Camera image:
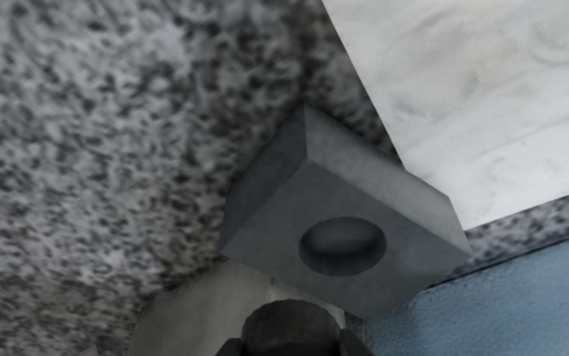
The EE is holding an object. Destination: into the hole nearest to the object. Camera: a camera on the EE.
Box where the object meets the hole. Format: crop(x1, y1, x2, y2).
crop(120, 46, 430, 356)
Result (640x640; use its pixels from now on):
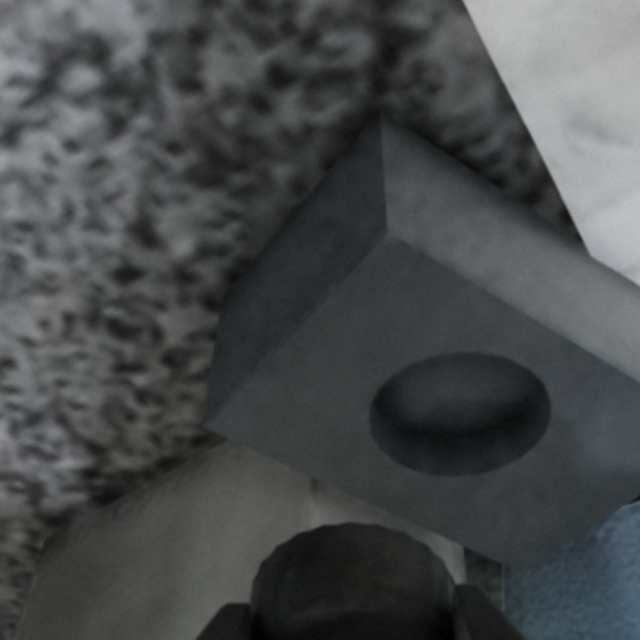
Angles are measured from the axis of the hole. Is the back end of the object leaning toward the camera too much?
Yes
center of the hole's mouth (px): (459, 418)
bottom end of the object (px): (353, 594)
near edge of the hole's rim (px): (458, 351)
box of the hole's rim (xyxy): [368, 351, 551, 476]
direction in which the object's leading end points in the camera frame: [0.01, -0.48, 0.88]
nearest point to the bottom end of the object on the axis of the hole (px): (483, 595)
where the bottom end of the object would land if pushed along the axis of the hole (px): (351, 417)
